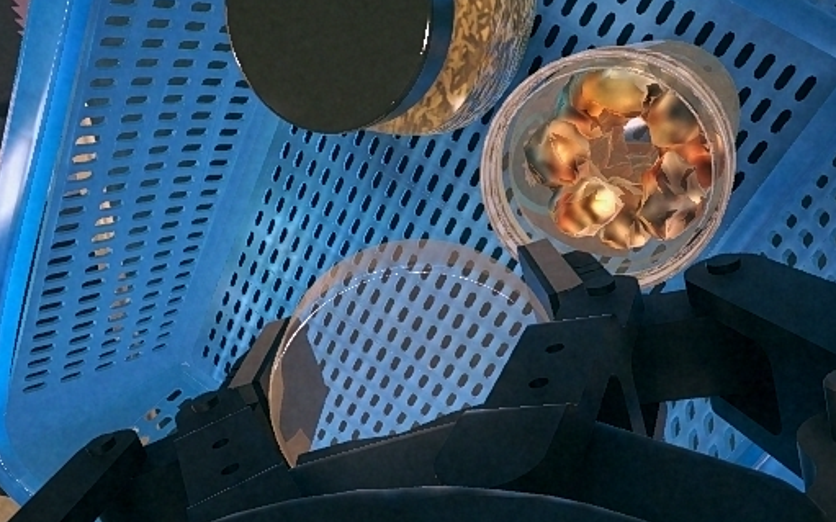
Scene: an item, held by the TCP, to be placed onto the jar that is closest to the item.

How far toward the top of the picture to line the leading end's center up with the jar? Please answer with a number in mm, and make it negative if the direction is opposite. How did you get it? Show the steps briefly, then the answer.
Leading end at [419, 372], jar at [597, 179]
Gap along the axis ≈ 46.6 mm
Pushed straight on, it lands at [490, 298]
Its miss has a component of 129.5 px toward the bottom of the picture
Scale that way ≈ 4.11 px/mm
Offset = 129.5 / 4.11 = 31.5 mm
Answer: +31.5
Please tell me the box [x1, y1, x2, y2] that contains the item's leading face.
[282, 239, 558, 489]
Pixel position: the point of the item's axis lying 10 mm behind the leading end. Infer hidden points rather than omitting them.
[419, 396]
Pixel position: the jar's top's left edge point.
[478, 170]
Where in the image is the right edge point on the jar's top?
[731, 191]
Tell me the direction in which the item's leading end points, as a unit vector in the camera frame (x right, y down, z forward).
[0.03, -0.36, 0.93]
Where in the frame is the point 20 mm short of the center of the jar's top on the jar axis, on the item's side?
[578, 198]
